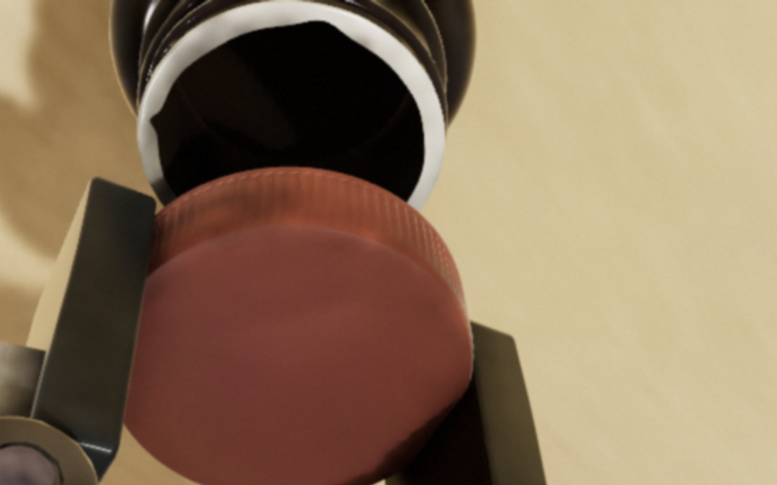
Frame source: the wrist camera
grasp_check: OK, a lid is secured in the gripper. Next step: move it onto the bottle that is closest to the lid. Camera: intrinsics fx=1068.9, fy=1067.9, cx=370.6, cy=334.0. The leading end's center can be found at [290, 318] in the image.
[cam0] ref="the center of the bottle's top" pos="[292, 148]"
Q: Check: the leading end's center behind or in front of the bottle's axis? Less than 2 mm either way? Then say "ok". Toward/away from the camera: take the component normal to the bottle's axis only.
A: Behind
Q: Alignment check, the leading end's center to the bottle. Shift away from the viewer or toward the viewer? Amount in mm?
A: Toward, 17 mm
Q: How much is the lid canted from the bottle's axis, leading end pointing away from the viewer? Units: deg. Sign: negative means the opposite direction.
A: 3
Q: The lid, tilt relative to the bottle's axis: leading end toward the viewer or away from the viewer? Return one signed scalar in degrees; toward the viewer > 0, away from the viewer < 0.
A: -3
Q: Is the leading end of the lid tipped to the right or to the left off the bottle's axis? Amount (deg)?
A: Left, 1°
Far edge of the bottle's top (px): [289, 269]
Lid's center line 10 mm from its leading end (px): [291, 373]
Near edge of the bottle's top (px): [296, 1]
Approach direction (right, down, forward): [-0.04, -0.67, 0.74]
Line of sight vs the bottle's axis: 32°
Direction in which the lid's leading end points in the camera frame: [-0.07, -0.63, 0.78]
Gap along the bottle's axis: 10 mm
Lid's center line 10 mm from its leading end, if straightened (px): [288, 377]
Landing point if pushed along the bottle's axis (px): [291, 266]
